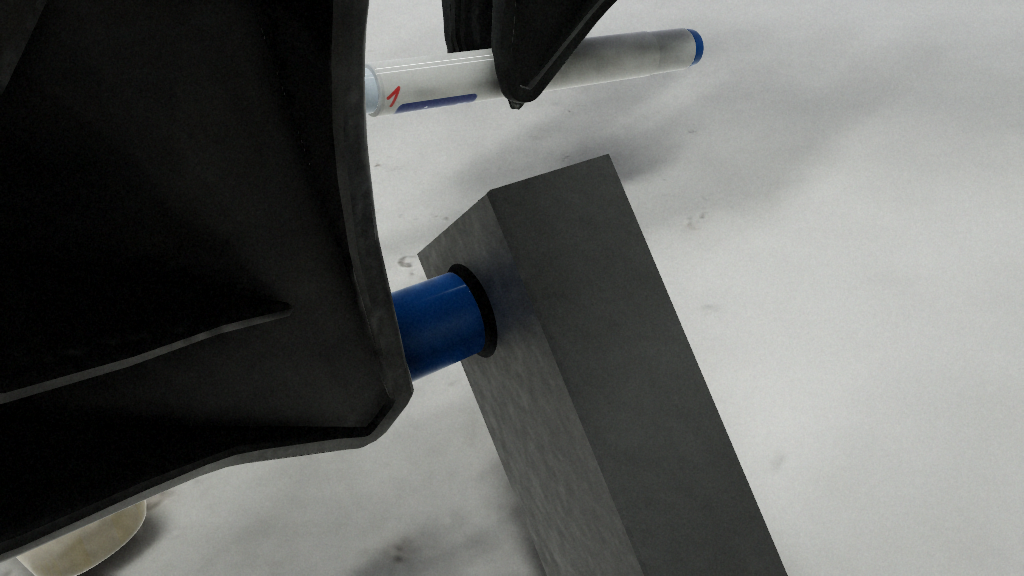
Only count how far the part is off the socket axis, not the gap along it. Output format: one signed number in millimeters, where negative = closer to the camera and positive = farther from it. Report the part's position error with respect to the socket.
-3.2
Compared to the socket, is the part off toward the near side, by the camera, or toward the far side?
Toward the near side, 3.2 mm.
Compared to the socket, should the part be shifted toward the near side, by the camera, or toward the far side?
Toward the far side, 3.2 mm.
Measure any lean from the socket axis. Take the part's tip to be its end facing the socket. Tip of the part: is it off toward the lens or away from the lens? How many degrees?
Toward the lens, 4°
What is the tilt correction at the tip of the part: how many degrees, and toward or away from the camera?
4° away from the camera
